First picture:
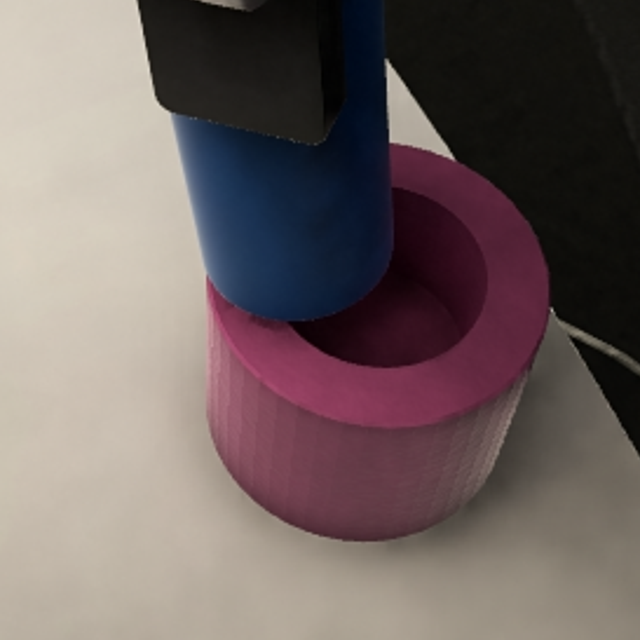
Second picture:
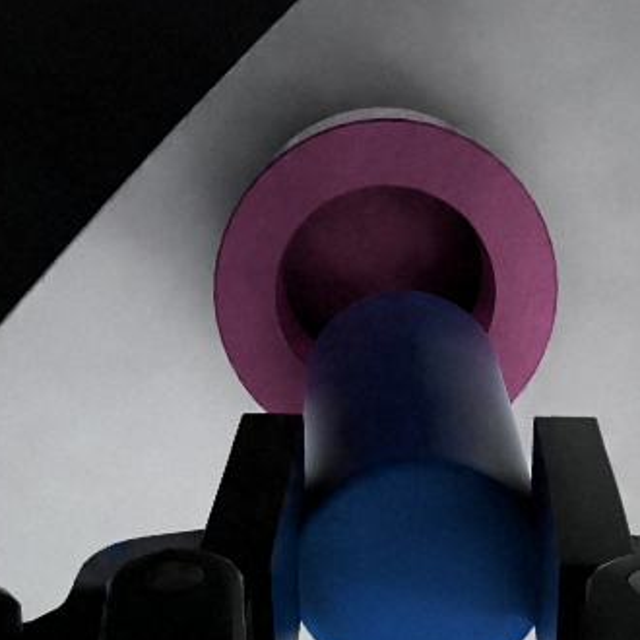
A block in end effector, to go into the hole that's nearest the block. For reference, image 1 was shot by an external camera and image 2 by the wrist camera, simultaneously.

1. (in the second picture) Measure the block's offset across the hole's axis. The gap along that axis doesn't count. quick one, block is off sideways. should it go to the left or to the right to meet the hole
to the left
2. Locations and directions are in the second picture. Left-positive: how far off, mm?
-2.7 mm
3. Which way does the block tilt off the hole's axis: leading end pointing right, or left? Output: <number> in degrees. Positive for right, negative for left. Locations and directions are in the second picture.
0
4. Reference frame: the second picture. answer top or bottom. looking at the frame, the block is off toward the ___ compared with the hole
bottom
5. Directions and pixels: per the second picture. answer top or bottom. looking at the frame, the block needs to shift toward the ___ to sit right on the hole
top
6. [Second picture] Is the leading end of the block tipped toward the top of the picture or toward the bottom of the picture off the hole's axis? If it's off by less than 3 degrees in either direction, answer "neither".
up
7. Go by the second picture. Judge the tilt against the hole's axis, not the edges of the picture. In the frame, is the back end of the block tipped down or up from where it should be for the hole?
down
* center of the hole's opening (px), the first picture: [377, 272]
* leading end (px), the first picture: [297, 246]
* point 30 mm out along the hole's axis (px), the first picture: [400, 150]
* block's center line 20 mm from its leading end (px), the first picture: [287, 159]
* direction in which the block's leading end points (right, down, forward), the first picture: [0.15, 0.63, 0.77]
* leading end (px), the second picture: [402, 379]
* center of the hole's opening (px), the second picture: [385, 295]
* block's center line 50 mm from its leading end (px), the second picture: [412, 533]
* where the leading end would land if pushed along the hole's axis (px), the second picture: [401, 374]
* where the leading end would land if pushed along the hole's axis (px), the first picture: [296, 258]
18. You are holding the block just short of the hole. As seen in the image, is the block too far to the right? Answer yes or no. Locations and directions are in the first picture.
No
